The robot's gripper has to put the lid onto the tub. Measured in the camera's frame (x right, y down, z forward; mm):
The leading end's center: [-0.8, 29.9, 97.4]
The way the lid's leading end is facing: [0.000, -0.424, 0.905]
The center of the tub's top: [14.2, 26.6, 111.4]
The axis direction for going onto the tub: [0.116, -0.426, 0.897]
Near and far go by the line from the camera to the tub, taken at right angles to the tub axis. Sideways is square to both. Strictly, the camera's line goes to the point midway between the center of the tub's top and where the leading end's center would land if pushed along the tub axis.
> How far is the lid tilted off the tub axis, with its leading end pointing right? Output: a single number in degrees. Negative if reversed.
-7
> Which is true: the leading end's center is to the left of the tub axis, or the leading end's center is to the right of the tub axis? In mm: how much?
13.4 mm left
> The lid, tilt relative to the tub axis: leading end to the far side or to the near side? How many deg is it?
1° to the far side
